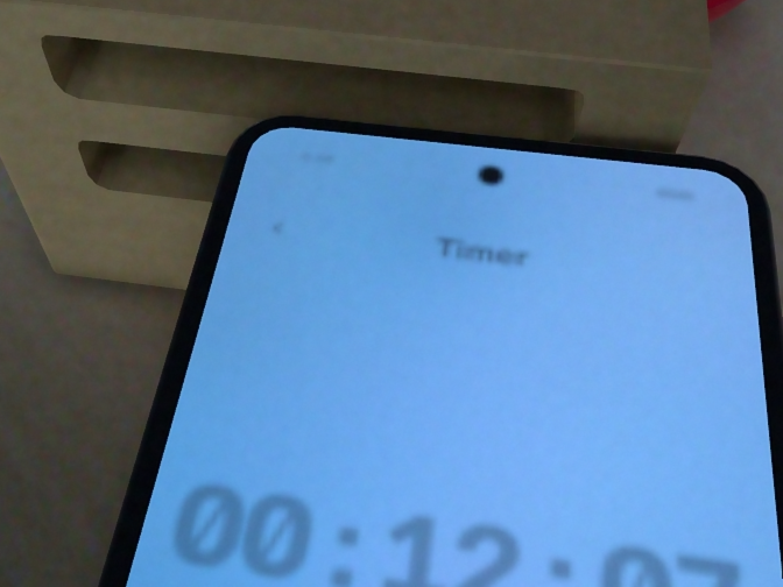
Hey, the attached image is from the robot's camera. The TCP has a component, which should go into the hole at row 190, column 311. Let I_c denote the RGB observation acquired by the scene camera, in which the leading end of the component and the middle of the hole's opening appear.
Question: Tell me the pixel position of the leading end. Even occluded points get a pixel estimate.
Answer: (491, 153)
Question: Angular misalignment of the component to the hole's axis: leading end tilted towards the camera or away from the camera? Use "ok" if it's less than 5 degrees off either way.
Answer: ok
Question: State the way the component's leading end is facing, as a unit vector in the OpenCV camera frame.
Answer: [0.16, -0.81, 0.56]
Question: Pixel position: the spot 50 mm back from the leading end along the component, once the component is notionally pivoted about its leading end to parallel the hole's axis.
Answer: (464, 480)
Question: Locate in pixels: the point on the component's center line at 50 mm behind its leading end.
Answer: (460, 475)
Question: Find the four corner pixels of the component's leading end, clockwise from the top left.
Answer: (265, 106), (738, 154), (716, 200), (271, 152)
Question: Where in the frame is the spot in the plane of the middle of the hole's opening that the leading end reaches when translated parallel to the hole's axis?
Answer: (492, 146)
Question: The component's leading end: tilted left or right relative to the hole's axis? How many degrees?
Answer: right, 1 degree
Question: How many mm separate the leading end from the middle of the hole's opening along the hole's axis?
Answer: 1.4 mm
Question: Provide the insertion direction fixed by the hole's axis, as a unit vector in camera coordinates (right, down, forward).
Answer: [0.15, -0.83, 0.54]
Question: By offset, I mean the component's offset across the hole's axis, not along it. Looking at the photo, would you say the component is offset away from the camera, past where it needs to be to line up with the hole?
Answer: No
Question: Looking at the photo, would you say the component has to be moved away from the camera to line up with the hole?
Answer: Yes
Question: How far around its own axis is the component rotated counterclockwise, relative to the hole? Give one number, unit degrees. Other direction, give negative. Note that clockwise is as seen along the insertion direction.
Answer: +1
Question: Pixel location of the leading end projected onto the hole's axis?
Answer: (310, 197)
